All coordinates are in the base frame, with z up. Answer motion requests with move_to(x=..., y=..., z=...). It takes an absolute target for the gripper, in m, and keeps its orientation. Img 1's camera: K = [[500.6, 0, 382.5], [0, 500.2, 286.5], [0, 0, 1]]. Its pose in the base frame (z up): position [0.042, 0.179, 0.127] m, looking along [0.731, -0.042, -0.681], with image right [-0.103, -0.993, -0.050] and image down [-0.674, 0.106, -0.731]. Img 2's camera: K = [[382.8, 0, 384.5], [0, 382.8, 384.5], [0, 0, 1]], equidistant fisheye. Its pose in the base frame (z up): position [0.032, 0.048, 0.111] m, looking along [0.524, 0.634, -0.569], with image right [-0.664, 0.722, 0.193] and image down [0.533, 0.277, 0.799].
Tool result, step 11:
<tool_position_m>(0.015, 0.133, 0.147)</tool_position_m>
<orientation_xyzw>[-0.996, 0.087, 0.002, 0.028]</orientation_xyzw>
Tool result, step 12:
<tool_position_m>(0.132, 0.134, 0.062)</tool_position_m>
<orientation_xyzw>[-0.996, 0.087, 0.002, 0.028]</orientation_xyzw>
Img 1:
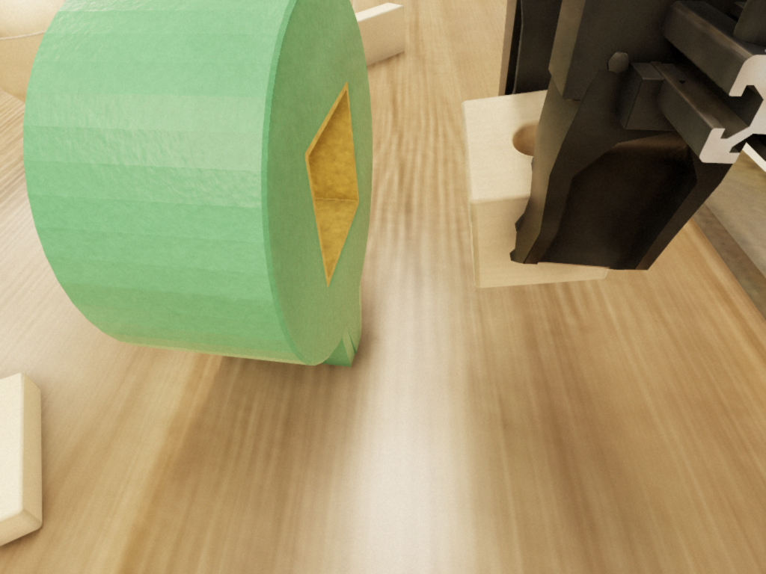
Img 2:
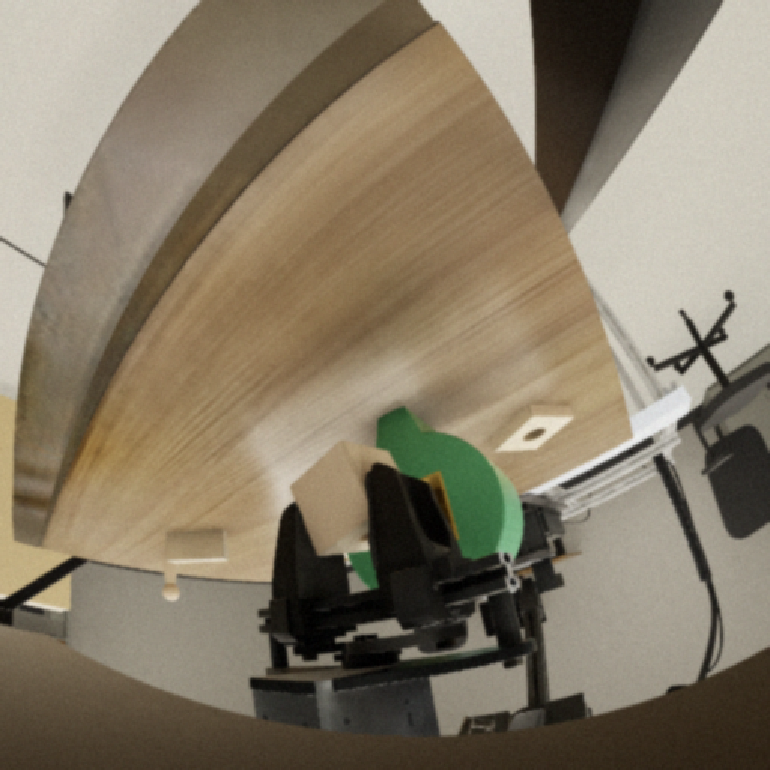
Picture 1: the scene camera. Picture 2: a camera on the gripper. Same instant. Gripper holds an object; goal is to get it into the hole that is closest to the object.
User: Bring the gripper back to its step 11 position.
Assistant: move_to(x=0.015, y=0.133, z=0.147)
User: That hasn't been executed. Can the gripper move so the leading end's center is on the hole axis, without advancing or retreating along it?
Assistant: move_to(x=0.131, y=0.134, z=0.065)
